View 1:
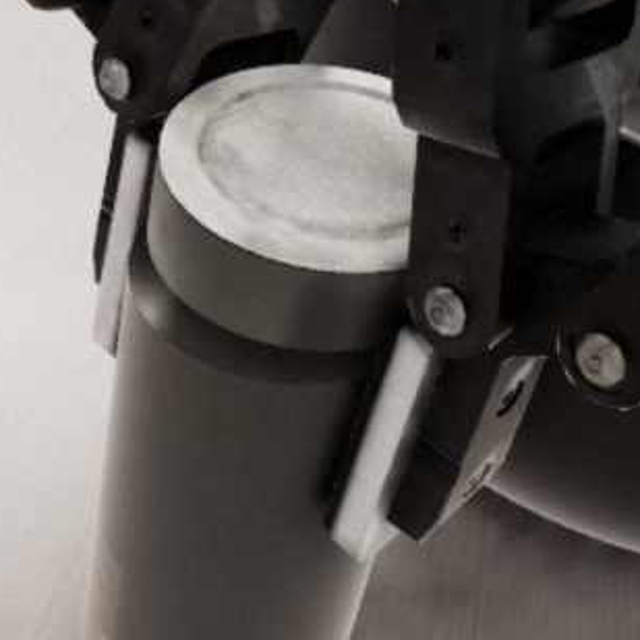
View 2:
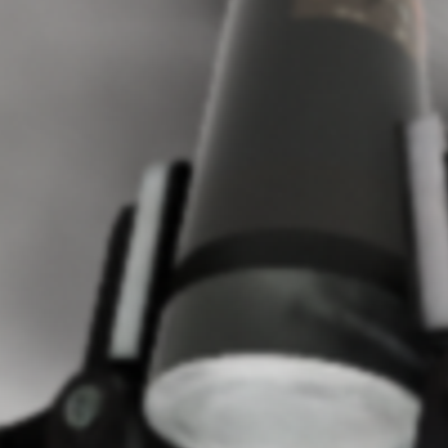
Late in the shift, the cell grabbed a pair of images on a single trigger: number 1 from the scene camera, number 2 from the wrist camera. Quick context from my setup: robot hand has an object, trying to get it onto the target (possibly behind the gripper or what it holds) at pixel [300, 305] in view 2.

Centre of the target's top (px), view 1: [300, 265]
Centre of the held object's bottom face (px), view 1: [322, 232]
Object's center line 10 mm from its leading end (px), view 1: [336, 171]
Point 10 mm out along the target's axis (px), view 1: [314, 205]
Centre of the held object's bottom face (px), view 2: [296, 343]
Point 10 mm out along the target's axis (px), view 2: [295, 369]
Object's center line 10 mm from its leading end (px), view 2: [290, 410]
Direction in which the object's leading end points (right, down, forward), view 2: [0.12, -0.73, 0.68]
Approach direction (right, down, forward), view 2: [0.12, -0.73, 0.67]
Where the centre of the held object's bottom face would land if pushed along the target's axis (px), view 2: [299, 311]
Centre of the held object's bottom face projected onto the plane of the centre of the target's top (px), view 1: [314, 262]
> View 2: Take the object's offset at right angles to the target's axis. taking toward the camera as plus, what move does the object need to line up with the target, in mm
+1.9 mm
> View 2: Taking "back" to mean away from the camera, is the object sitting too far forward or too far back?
too far back
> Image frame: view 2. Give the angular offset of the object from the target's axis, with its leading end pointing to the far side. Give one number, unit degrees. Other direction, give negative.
0
